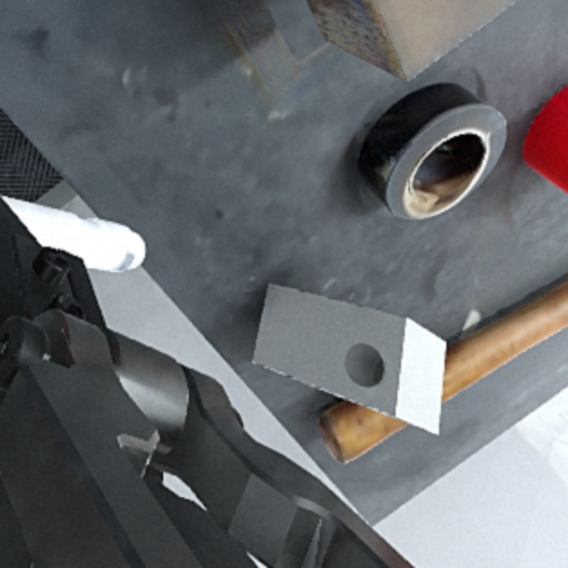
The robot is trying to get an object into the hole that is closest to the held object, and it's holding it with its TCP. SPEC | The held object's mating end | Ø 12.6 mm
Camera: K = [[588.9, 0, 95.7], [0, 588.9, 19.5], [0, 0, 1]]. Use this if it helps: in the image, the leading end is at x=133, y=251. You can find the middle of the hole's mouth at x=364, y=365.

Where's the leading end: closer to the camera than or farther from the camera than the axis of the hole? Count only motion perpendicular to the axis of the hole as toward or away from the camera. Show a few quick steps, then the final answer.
Leading end at x=133, y=251, hole at x=364, y=365
Gap along the axis ≈ 129.9 mm
Pushed straight in, it lands at x=351, y=359
Its miss has a component of 13.9 px farther from the camera
Scale that way ≈ 2.71 px/mm
Offset = 13.9 / 2.71 = 5.1 mm
So: farther

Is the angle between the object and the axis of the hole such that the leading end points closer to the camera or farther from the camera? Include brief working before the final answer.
Leading end at x=133, y=251
30 mm back along its center line: x=63, y=237
If it were straight, that would be at x=57, y=213
The difference has a component of 13.6 px closer to the camera
At about 2.39 px/mm, that's 13.6 / 2.39 = 5.7 mm
Its rear end leans asin(5.7 / 30) = 11° that way, so its leading end points farther from the camera
So: farther

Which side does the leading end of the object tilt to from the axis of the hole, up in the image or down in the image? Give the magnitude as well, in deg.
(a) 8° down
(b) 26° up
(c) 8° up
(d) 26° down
c

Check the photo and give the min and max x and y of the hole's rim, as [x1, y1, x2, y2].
[344, 343, 384, 387]

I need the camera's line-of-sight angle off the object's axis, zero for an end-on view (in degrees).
36°

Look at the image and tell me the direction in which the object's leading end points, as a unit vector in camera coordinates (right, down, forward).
[0.62, 0.38, 0.68]

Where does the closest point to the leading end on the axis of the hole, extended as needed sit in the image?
x=145, y=256
